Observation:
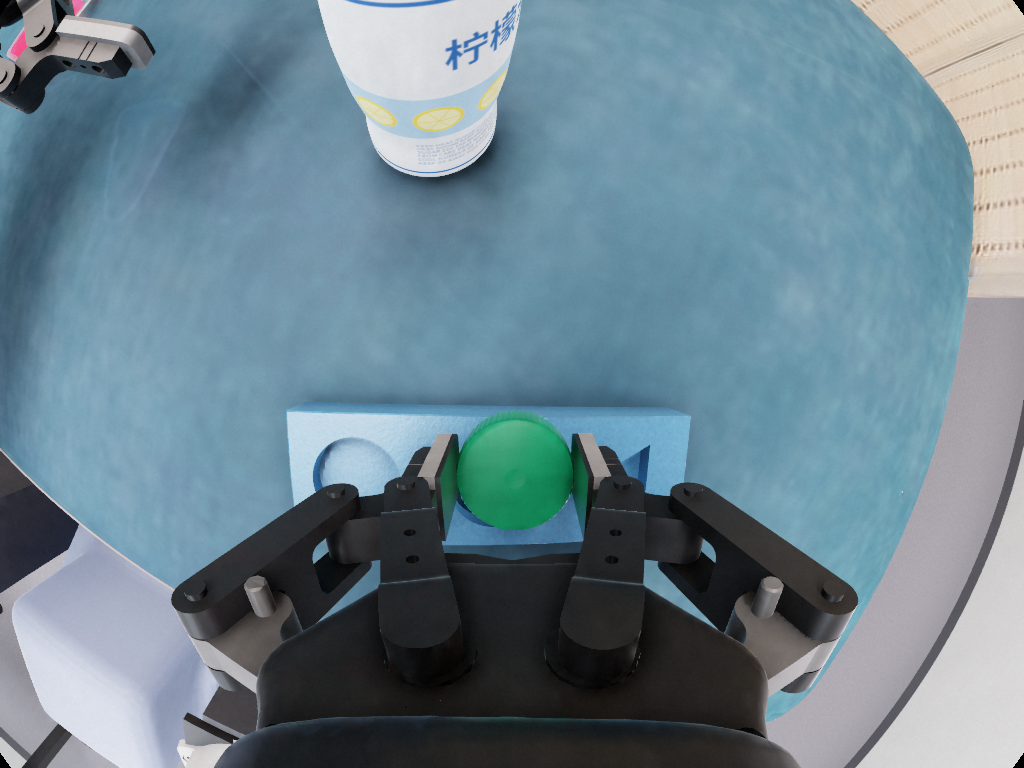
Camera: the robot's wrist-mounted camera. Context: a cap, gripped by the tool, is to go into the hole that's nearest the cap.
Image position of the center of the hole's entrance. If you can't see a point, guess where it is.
(495, 485)
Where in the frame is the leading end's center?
(515, 464)
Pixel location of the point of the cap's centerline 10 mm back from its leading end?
(515, 472)
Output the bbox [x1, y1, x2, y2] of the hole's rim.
[448, 440, 540, 526]
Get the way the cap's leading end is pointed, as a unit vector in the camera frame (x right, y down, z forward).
[0.01, -0.09, 1.00]
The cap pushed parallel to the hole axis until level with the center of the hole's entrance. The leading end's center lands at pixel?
(505, 444)
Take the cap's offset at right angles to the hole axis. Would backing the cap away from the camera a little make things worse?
No
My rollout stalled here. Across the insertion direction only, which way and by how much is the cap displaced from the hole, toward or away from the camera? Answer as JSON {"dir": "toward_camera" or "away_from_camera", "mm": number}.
{"dir": "toward_camera", "mm": 17.0}
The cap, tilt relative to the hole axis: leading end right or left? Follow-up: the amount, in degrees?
7 deg right
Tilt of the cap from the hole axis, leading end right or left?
right
